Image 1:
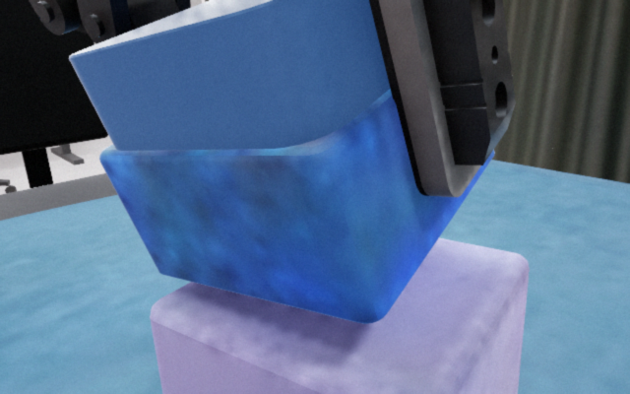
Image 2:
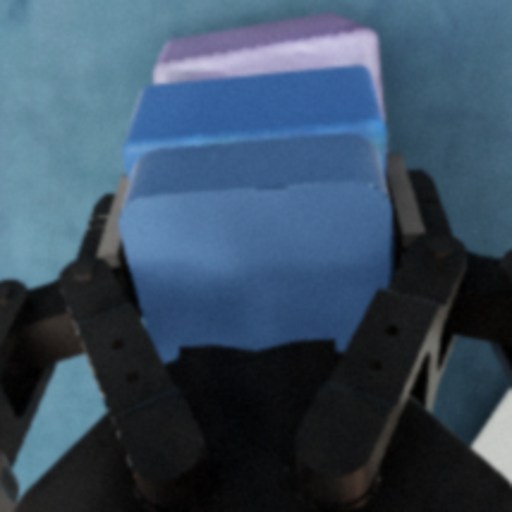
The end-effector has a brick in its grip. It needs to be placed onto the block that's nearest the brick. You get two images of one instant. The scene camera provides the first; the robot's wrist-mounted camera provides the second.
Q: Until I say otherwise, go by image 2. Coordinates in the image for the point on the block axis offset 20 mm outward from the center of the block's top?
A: [286, 176]

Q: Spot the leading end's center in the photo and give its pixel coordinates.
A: [263, 172]

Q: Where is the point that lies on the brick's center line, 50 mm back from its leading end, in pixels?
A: [261, 286]

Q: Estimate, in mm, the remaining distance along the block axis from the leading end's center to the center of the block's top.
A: 15.3 mm

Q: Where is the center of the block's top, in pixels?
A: [279, 157]

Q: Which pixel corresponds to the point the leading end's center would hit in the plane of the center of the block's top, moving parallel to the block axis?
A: [259, 158]

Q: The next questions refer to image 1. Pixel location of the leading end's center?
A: [327, 211]

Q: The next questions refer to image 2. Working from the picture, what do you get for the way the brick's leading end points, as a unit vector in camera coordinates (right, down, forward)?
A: [0.05, -0.59, 0.80]

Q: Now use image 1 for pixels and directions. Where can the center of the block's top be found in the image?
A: [349, 275]

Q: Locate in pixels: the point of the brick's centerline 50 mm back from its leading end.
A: [258, 3]

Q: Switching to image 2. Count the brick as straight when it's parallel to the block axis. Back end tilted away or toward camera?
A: away

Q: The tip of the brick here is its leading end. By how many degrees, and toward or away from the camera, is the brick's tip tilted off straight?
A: 13.9 degrees, toward the camera.

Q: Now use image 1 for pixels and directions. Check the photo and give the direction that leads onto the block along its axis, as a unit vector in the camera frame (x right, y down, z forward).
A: [0.04, 0.95, 0.31]

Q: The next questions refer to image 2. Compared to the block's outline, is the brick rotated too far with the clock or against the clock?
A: with

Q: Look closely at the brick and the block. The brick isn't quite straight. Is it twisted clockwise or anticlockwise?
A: clockwise

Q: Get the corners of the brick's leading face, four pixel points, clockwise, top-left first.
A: [138, 84], [371, 62], [371, 247], [176, 259]

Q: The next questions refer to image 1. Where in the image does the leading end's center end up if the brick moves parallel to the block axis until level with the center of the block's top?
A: [330, 268]

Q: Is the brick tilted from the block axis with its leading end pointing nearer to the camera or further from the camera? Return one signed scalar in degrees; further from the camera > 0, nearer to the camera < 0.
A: 9.1

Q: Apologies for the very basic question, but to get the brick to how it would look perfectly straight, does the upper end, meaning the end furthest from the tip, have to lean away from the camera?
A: Yes
